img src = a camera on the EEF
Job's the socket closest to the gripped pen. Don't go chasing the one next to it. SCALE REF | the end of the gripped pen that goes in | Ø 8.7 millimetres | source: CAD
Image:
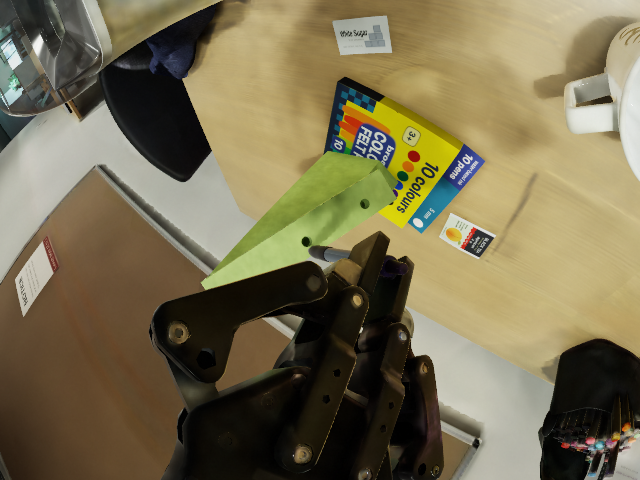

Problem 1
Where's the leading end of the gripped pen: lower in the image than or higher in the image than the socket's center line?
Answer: Lower
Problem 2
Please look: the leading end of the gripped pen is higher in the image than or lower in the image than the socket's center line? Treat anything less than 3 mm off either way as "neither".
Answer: Lower
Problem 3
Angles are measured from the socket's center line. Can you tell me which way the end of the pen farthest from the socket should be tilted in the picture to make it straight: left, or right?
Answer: Left
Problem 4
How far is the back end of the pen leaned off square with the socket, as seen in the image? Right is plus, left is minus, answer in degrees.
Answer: 6°
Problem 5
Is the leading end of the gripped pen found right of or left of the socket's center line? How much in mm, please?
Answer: Right, 2.2 mm
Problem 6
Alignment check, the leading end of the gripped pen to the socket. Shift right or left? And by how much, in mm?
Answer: Left, 2.2 mm
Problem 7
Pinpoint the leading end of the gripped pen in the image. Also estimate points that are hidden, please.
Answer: [309, 250]
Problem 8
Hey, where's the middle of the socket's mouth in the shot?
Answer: [306, 241]
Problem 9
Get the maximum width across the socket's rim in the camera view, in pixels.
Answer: 11 px
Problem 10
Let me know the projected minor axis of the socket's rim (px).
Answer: 11 px
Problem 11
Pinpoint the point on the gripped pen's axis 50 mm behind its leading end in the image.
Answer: [329, 254]
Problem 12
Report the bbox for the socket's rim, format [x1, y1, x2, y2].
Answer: [301, 236, 312, 247]
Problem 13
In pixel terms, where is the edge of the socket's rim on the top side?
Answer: [306, 236]
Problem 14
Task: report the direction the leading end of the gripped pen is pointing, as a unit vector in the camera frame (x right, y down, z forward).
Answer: [-0.31, -0.02, 0.95]
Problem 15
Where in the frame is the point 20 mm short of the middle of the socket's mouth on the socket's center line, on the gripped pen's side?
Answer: [310, 241]
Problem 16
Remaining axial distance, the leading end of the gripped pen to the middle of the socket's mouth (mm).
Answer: Unclear when looking along the axis: probably 0 to 22 mm. A look from the side would help.
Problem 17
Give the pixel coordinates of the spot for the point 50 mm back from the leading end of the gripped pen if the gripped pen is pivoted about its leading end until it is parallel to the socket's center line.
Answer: [321, 253]
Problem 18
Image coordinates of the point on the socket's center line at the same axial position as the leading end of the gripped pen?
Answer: [307, 241]
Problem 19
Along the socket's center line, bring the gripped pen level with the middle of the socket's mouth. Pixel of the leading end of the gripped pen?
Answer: [309, 250]
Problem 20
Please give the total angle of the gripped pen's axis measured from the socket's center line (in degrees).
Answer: 6°
